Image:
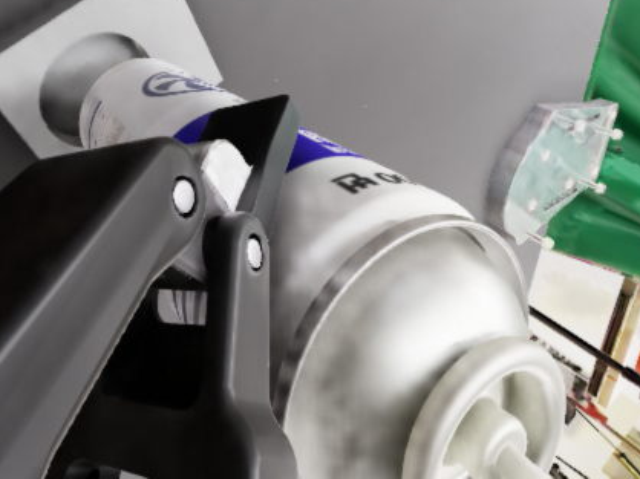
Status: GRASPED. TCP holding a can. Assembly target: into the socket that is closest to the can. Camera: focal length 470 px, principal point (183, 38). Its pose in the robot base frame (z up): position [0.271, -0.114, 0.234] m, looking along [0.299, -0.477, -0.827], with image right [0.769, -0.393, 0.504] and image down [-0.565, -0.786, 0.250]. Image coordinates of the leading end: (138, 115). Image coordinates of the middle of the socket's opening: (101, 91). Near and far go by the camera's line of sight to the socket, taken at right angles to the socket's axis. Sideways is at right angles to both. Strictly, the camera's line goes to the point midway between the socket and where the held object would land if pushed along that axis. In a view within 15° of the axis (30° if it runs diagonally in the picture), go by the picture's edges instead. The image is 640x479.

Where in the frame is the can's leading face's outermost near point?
(97, 77)
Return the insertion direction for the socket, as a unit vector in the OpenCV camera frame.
[-0.50, -0.25, 0.83]
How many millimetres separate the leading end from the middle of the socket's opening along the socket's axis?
13 mm
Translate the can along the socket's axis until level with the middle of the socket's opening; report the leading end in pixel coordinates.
(127, 105)
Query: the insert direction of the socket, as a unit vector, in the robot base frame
[0.00, 0.00, -1.00]
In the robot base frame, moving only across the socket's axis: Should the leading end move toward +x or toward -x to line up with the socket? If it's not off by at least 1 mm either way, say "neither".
-x
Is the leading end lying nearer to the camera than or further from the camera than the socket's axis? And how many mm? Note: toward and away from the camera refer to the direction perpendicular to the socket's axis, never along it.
Further, 17 mm
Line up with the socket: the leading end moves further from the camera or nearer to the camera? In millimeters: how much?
Nearer, 17 mm
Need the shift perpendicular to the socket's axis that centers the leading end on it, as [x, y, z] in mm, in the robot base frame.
[-7.3, 16.1, 0.0]
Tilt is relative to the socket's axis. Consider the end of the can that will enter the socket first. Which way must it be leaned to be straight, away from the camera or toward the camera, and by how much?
Toward the camera, 12°
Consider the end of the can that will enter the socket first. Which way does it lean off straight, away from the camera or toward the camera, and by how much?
Away from the camera, 12°
